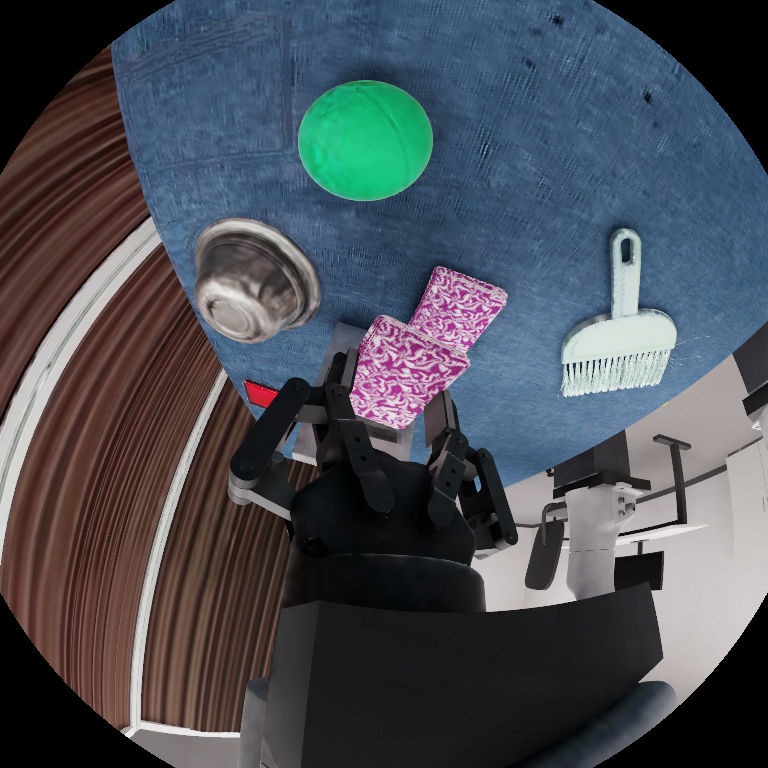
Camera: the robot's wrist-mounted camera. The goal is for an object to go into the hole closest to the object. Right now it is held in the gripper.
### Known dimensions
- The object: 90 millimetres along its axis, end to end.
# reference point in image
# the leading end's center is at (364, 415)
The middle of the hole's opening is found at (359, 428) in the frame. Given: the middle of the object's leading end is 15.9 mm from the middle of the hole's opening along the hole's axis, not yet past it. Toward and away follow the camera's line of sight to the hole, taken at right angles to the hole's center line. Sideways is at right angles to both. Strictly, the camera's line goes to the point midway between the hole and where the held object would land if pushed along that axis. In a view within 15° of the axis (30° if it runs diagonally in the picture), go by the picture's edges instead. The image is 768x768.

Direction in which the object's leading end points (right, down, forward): [-0.44, 0.55, 0.71]
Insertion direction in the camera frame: [-0.25, 0.46, 0.85]
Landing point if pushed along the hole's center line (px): (360, 422)
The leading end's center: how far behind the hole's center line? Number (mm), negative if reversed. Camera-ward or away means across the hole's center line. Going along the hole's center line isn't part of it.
5
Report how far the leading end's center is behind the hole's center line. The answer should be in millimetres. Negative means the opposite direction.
5
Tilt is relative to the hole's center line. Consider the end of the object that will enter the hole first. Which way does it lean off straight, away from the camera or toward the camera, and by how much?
Toward the camera, 12°
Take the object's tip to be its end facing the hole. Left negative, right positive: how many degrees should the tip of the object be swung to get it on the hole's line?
7°
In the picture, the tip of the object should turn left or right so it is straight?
right
